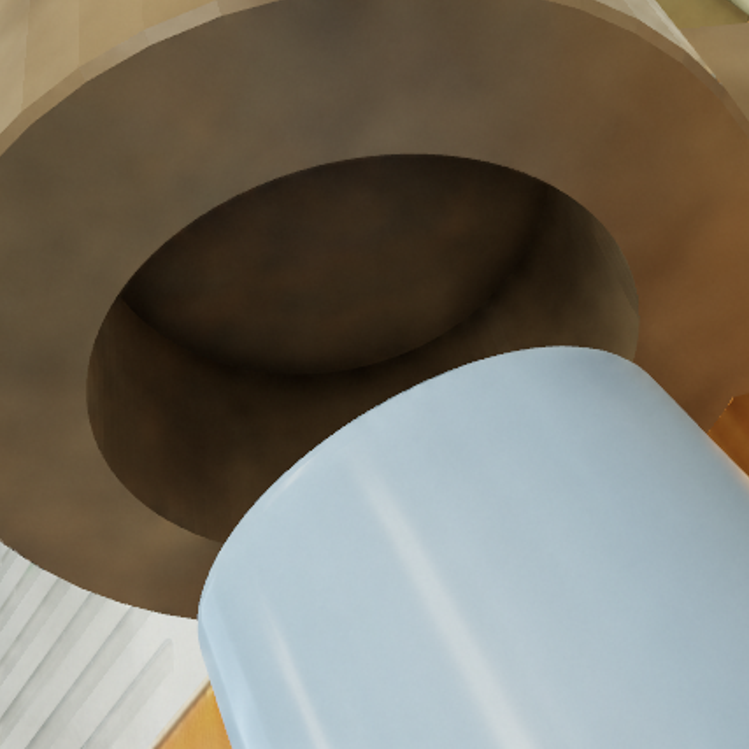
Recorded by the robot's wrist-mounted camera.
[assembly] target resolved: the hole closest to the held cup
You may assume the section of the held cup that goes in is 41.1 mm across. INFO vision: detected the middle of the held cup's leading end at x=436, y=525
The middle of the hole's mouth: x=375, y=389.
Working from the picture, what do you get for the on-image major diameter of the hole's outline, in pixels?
561 px
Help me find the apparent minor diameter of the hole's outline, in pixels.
386 px
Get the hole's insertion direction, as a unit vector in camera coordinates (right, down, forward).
[-0.21, -0.70, 0.68]
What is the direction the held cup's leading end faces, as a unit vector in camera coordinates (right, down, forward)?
[-0.46, -0.69, 0.56]
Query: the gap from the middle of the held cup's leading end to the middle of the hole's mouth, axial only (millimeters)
11.2 mm
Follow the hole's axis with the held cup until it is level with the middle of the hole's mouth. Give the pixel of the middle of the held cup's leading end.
x=405, y=415
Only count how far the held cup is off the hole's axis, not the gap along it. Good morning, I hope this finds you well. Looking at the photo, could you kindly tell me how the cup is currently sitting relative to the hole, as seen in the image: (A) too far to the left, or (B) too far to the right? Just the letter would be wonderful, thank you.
B
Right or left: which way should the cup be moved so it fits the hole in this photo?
left
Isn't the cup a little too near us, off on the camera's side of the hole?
No
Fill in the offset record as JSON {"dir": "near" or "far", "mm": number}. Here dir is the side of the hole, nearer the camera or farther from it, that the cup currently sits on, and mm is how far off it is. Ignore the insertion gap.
{"dir": "far", "mm": 4.0}
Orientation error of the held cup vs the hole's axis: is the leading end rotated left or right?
left
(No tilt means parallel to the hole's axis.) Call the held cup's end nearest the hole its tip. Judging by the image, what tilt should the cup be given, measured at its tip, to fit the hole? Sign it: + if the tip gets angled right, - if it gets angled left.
14°
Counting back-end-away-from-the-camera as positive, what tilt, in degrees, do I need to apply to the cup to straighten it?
-7 degrees
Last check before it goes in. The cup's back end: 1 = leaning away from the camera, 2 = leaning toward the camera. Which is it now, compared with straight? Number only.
1
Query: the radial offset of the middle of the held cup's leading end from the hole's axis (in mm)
4.4 mm
